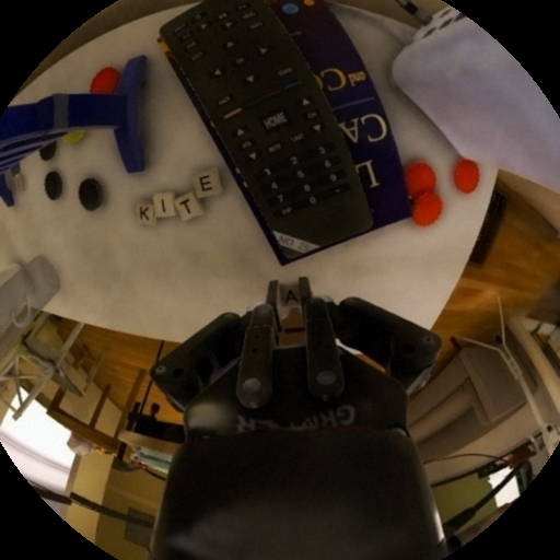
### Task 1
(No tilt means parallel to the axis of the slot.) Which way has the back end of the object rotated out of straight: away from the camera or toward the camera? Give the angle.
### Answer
Away from the camera, 7°
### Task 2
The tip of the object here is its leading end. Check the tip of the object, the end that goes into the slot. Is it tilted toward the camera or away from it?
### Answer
Toward the camera
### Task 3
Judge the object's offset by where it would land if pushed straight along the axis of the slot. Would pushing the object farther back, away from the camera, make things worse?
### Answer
No
